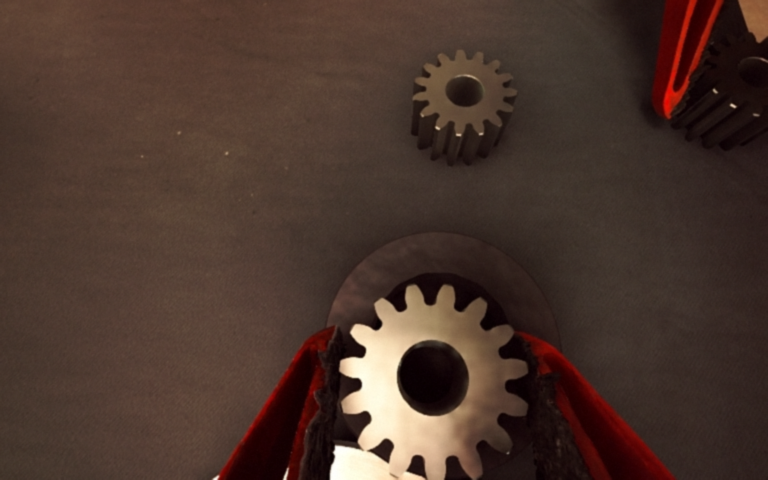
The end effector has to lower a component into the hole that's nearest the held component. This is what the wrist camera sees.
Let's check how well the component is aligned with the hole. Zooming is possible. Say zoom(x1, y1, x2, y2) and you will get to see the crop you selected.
zoom(300, 180, 600, 480)
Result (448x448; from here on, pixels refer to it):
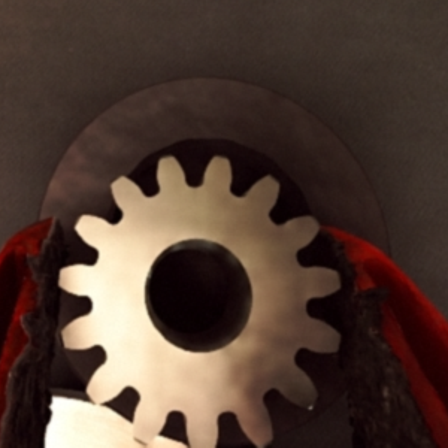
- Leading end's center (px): [188, 290]
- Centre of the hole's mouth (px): [210, 243]
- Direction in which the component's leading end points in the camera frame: [0.05, 0.32, 0.95]
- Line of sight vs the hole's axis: 7 degrees
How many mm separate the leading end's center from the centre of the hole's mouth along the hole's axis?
Hard to tell from nearly end-on: roughly 0 to 6 mm. A side view would help.
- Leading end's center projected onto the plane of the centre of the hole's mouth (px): [186, 289]
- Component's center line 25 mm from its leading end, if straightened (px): [201, 296]
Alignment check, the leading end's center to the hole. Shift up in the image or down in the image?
Up
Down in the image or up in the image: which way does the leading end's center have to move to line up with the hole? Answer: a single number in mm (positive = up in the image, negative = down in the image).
8.7
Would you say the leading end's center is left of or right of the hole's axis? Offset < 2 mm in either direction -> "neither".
Left
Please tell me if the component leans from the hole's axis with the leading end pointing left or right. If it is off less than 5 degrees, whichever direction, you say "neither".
neither
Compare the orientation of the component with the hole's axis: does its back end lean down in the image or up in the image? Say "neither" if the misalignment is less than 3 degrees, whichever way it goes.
neither
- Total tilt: 1 degree
